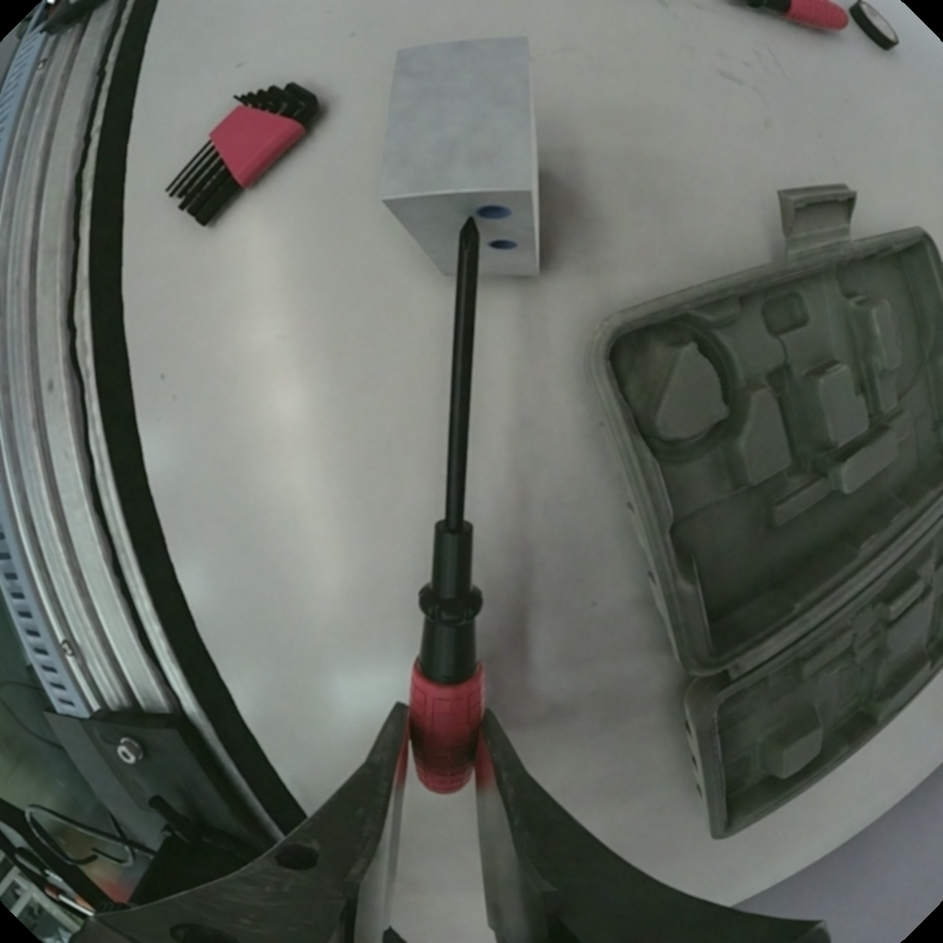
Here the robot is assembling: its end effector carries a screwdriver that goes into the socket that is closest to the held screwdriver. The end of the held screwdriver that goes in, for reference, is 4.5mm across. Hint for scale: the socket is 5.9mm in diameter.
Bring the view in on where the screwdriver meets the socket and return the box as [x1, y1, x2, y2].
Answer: [420, 190, 580, 350]
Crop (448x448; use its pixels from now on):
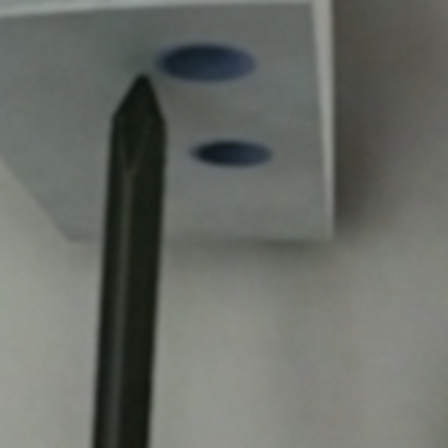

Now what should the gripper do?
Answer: Swing the screwdriver's back end 8° toward the camera, pivoting on its leading end. Shift the screwdriver 4.4 mm right and 2.1 mm toward the camera. Then slide it straight in.

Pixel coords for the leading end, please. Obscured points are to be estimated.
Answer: (142, 75)

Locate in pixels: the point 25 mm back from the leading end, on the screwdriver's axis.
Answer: (123, 404)

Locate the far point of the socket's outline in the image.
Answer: (203, 79)

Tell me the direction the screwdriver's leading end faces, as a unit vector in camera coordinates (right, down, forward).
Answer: [0.06, -0.96, -0.29]

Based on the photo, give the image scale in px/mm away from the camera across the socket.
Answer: 5.7

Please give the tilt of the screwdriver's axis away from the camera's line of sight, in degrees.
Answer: 74°

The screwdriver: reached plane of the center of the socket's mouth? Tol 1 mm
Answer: Yes

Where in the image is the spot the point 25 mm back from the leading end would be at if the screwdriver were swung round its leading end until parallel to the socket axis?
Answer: (132, 400)

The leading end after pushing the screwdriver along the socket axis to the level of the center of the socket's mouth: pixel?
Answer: (142, 73)

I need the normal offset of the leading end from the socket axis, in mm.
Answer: 4.9 mm
